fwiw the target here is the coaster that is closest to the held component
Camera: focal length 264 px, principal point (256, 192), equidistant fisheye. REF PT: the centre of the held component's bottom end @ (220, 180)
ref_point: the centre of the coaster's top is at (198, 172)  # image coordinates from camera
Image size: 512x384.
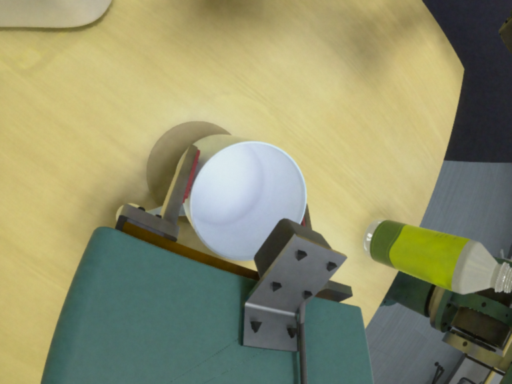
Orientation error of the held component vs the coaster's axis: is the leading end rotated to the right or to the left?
right
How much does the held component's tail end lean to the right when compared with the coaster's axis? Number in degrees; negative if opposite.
-3
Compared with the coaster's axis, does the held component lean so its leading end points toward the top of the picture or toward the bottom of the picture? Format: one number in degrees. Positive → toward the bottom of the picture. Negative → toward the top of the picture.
-6
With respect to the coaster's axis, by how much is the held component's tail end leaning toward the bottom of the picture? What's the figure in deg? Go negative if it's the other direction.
6
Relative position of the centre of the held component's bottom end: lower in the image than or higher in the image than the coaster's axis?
lower
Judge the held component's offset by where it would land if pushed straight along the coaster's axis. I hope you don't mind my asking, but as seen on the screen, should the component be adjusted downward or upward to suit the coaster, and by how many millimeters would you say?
Upward, 7.2 mm
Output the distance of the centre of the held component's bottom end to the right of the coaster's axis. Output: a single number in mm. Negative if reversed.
18.7
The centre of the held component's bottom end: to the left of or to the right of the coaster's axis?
right
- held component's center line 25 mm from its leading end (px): (226, 185)
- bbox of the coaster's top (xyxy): [146, 121, 247, 224]
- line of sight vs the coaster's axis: 10°
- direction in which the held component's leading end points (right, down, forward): [-0.34, -0.20, 0.92]
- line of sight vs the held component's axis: 15°
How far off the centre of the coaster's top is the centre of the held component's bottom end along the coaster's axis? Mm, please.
Can't tell exactly from nearly end-on: about 0 to 27 mm. A look from the side would help.
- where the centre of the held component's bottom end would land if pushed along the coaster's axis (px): (217, 179)
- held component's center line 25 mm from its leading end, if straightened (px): (228, 182)
